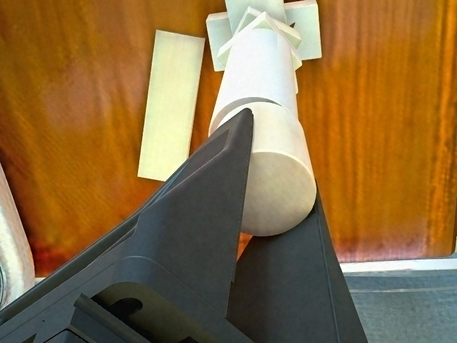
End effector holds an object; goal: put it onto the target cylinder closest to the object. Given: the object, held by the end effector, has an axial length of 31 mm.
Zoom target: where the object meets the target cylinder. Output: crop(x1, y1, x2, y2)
crop(160, 50, 350, 240)
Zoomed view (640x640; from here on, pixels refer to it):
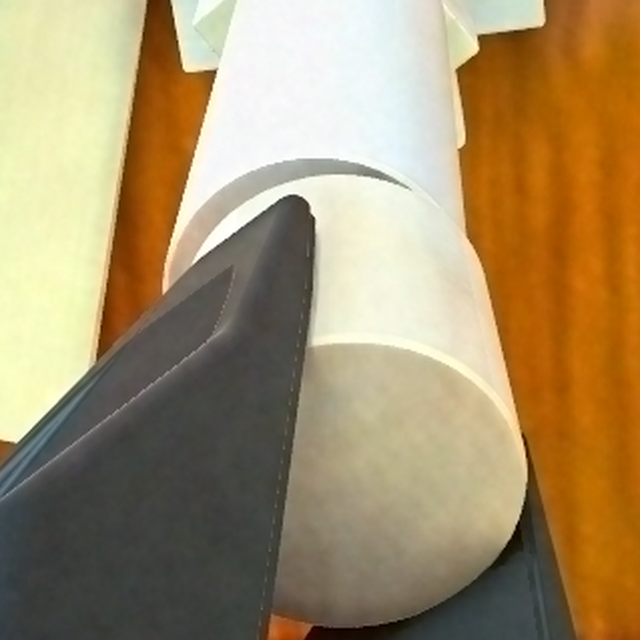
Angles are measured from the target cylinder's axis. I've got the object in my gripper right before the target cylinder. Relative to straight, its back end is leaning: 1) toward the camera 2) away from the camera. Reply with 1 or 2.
2
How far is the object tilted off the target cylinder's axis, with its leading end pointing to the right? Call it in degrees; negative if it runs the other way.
-4
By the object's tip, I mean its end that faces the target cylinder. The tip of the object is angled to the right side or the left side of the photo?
It is angled to the left side.
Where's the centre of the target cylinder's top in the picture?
(315,298)
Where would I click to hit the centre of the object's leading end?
(334,310)
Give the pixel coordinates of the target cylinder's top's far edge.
(308,433)
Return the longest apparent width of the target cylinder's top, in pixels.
309 px
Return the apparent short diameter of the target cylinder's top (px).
275 px
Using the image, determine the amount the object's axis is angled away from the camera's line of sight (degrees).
29°
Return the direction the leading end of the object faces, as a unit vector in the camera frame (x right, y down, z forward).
[0.00, -0.54, 0.84]
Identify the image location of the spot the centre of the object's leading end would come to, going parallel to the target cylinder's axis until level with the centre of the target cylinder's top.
(334,297)
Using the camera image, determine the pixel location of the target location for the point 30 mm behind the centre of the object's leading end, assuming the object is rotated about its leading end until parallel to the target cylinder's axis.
(326,469)
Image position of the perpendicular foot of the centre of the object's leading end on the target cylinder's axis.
(314,311)
